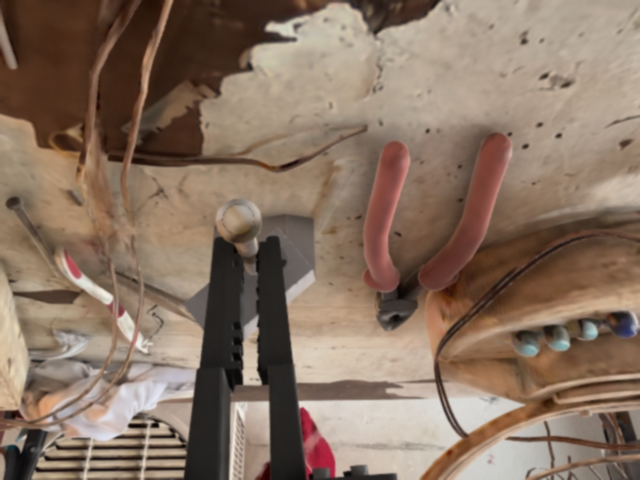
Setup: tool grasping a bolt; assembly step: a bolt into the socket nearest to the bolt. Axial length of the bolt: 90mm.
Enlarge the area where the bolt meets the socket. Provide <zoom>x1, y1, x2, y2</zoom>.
<zoom>200, 190, 320, 310</zoom>
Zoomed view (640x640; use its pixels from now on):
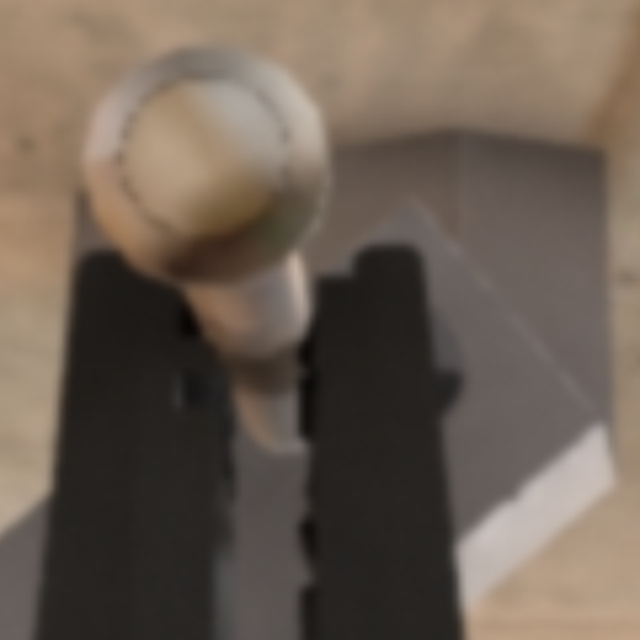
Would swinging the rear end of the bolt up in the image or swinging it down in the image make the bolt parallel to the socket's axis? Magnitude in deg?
1 degree up
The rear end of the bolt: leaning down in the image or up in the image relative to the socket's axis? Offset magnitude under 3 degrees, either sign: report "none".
none
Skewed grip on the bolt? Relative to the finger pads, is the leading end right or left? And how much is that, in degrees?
0 degrees
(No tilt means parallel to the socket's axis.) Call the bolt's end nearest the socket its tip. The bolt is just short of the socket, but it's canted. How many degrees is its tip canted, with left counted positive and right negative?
+6°
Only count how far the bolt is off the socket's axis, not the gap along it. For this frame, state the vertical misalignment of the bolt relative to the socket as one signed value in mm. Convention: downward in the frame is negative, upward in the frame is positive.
-5 mm
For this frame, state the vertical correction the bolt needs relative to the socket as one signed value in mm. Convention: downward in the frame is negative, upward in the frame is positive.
+5 mm
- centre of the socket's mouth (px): [393, 366]
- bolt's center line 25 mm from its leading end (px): [273, 372]
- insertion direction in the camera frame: [0.01, 0.19, 0.98]
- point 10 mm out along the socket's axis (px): [378, 345]
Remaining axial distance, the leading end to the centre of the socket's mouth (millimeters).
Can't tell exactly when looking along the axis: about 0 to 13 mm. A look from the side would help.
